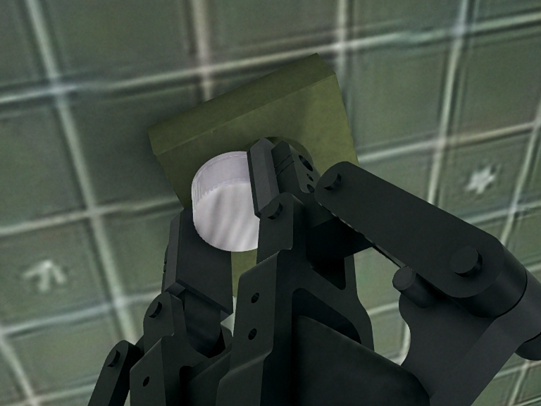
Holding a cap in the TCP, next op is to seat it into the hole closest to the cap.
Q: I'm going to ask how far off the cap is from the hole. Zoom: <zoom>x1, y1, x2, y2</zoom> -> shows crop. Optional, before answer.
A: <zoom>140, 30, 400, 290</zoom>
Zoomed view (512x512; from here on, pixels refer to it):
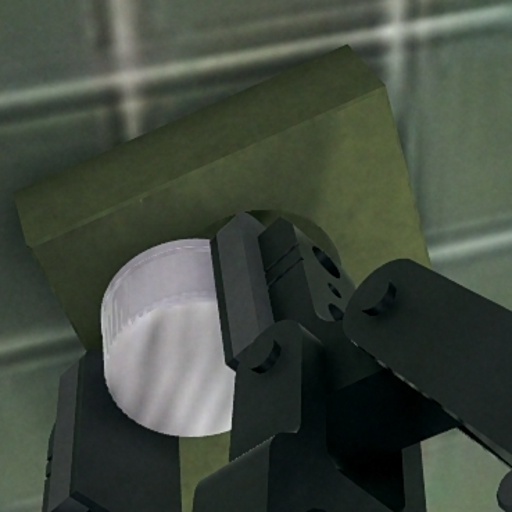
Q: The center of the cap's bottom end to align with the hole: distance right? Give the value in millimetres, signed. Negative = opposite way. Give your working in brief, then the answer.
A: Leading end at [190, 312], hole at [250, 295]
Gap along the axis ≈ 2.7 mm
Pushed straight in, it lands at [186, 303]
Its miss has a component of 61.1 px left
Scale that way ≈ 5.58 px/mm
Offset = 61.1 / 5.58 = 10.9 mm
Answer: 10.9
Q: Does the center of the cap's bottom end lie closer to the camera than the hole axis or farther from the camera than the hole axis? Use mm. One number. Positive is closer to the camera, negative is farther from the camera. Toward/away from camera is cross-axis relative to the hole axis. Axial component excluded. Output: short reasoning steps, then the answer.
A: Leading end at [190, 312], hole at [250, 295]
Gap along the axis ≈ 2.7 mm
Pushed straight in, it lands at [186, 303]
Its miss has a component of 19.9 px closer to the camera
Scale that way ≈ 4.43 px/mm
Offset = 19.9 / 4.43 = 4.5 mm
Answer: 4.5
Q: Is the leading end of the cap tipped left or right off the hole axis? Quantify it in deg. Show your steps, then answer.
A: Leading end at [190, 312]
10 mm back along its center line: [196, 348]
If it were straight, that would be at [204, 345]
The difference has a component of 9.1 px left
At about 5.92 px/mm, that's 9.1 / 5.92 = 1.5 mm
Its rear end leans asin(1.5 / 10) = 9° that way, so its leading end points right
Answer: right, 9 degrees
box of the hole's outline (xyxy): [155, 209, 342, 373]
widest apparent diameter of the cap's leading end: 178 px
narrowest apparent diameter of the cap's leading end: 140 px
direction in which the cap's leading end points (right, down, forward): [-0.14, -0.63, 0.77]
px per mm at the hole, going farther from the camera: 4.4
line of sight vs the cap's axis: 38 degrees
